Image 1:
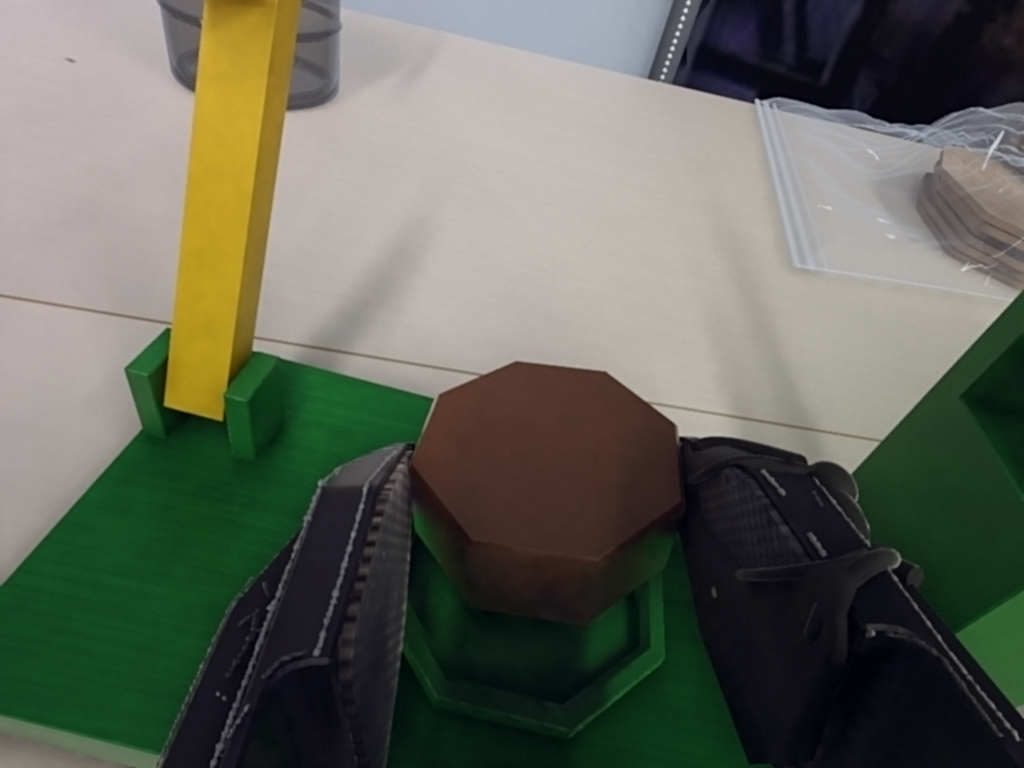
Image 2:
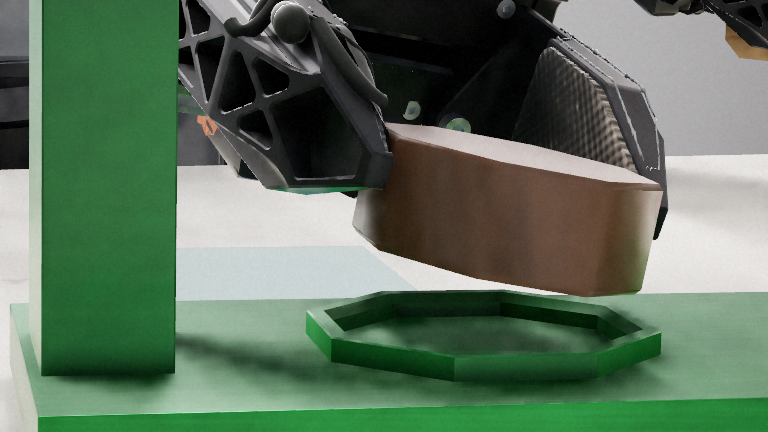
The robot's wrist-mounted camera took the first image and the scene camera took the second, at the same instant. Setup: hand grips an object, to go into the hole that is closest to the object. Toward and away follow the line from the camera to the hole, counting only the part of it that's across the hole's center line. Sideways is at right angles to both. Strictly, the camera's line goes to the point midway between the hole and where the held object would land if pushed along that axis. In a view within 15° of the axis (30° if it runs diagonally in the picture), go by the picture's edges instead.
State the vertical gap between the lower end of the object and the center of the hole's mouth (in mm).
10.4 mm
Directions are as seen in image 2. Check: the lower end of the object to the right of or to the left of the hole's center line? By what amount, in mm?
Right, 1.7 mm
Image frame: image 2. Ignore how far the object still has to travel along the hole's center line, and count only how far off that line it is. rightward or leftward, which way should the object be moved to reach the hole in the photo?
leftward
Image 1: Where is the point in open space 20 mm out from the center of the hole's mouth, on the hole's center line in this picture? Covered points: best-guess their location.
[553, 504]
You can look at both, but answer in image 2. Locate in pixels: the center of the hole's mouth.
[481, 319]
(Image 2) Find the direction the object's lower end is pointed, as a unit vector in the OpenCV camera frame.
[-0.20, 0.97, 0.12]
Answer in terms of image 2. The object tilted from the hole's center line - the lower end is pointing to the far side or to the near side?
Near side
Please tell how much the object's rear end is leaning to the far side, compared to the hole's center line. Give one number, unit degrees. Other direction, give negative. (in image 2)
2
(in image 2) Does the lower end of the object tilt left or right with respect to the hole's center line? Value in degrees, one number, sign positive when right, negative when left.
-10
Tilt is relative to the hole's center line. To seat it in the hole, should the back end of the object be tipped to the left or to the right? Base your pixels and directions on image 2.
left
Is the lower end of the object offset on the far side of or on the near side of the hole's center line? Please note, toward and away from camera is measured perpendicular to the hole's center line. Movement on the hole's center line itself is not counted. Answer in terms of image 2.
Near side
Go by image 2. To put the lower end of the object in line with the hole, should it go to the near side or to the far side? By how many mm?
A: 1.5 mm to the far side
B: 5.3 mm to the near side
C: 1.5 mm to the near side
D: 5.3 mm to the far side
D
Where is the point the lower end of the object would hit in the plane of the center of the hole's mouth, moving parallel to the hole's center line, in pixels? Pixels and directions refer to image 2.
[491, 326]
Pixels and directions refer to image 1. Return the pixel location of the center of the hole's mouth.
[527, 565]
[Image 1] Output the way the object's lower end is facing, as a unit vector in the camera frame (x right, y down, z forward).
[-0.03, 0.77, 0.64]
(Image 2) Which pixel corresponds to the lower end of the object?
[493, 262]
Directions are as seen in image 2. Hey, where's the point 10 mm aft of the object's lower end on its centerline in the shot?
[506, 201]
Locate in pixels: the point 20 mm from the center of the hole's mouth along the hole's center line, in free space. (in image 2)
[485, 198]
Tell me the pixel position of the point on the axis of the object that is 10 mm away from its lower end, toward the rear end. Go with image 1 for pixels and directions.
[546, 474]
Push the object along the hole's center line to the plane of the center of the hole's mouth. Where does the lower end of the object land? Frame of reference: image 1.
[530, 540]
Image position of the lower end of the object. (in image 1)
[542, 510]
